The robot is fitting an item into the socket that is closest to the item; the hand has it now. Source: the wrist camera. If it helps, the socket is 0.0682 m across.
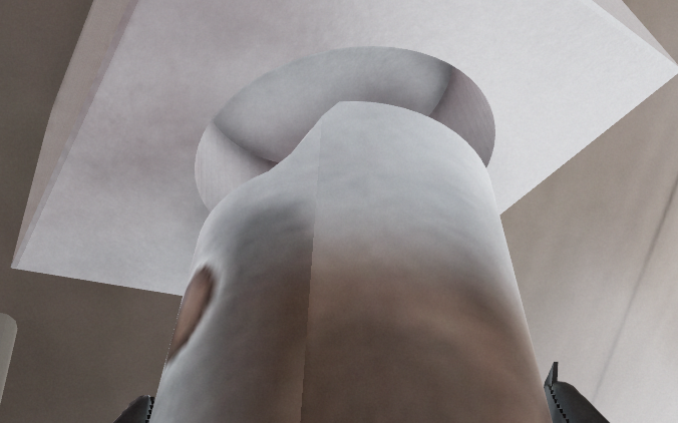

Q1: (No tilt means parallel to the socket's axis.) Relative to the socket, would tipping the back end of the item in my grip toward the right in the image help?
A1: Yes
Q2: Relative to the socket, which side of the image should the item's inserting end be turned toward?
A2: Left
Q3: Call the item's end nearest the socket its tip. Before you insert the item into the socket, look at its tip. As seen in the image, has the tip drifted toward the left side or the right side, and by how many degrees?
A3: The right side, 9 degrees
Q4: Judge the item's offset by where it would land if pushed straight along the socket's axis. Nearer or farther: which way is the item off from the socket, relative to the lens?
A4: Farther
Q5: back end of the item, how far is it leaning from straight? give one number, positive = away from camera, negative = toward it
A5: -8°
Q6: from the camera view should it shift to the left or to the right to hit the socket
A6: to the right
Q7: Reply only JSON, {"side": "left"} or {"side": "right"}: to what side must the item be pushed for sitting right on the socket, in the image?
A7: {"side": "right"}
